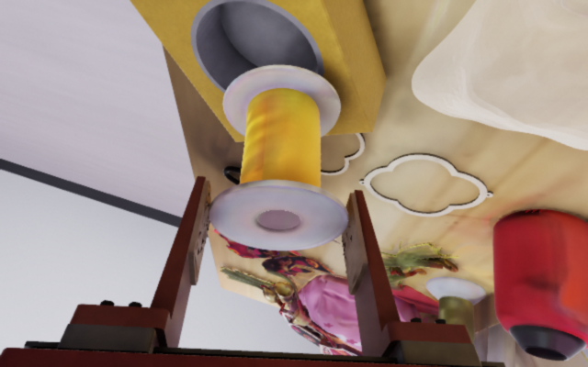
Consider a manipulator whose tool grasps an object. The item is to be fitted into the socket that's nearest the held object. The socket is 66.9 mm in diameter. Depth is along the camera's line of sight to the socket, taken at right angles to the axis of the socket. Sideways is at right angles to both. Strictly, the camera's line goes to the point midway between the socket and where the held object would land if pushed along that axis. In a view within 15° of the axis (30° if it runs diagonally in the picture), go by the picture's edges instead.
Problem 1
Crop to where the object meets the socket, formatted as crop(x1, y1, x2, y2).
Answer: crop(140, 0, 460, 320)
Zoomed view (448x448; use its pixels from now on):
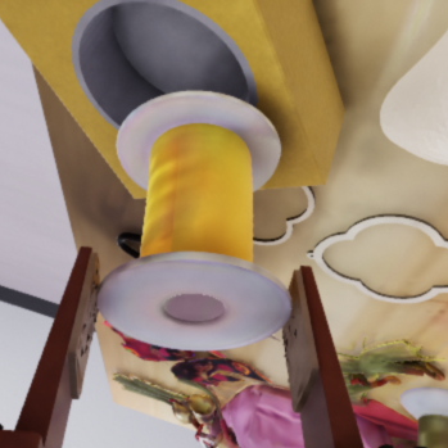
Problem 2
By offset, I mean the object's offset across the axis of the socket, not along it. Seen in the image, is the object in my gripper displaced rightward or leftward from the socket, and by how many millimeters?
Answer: Rightward, 23 mm
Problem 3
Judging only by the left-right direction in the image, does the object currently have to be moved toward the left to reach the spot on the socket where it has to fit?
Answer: Yes
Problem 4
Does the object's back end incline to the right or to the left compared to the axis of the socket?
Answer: right
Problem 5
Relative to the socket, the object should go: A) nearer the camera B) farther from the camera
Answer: A
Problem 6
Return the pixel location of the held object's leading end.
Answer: [198, 152]
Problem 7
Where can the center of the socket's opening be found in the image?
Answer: [162, 86]
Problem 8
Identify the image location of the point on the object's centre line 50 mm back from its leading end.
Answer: [192, 267]
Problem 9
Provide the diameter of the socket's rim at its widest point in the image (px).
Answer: 185 px
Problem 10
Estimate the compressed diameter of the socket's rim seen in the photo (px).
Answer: 132 px
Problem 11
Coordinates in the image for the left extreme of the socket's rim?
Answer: [79, 40]
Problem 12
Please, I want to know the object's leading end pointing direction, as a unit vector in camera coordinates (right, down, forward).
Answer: [0.03, -0.85, 0.52]
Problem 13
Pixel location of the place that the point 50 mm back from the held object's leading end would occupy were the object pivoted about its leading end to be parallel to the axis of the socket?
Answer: [150, 259]
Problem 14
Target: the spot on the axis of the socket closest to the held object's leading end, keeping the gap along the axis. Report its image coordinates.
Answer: [148, 113]
